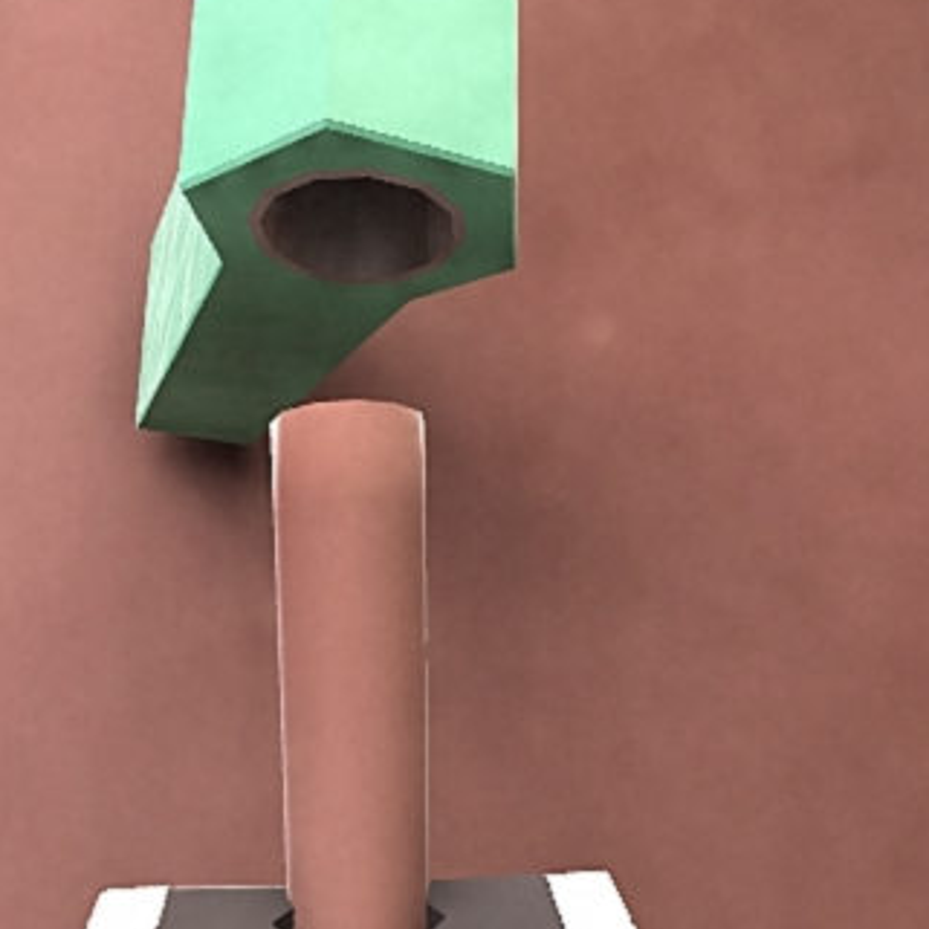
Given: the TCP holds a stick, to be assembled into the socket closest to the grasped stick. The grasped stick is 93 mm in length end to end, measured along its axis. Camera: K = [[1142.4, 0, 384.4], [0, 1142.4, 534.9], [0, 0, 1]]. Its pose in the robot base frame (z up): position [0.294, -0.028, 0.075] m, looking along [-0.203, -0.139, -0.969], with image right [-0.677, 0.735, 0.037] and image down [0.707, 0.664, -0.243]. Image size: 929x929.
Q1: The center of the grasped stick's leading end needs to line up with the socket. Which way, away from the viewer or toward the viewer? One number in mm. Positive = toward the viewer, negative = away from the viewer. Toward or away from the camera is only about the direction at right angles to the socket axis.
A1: -7.5
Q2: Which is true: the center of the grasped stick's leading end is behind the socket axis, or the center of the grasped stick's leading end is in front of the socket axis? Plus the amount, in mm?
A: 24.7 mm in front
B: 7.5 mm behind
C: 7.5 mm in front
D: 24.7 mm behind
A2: C
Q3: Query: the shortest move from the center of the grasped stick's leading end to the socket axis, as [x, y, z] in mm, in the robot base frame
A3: [-0.1, 0.1, -7.5]
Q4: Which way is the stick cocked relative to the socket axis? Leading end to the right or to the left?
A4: Left
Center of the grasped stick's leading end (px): (347, 422)
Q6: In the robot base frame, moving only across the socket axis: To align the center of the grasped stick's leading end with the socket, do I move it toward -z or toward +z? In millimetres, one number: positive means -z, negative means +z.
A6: 7.5
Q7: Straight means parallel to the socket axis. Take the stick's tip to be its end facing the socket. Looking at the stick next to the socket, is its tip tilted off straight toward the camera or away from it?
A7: Its tip is tilted off toward the camera.
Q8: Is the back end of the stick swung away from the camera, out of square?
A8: Yes
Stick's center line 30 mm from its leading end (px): (359, 823)
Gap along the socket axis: 20.4 mm
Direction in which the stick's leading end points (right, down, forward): [-0.03, -0.98, 0.17]
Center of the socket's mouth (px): (357, 232)
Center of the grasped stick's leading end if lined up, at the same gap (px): (348, 453)
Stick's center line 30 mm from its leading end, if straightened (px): (331, 824)
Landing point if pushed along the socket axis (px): (357, 186)
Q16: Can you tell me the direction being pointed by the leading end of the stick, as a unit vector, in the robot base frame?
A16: [-0.71, -0.70, 0.07]
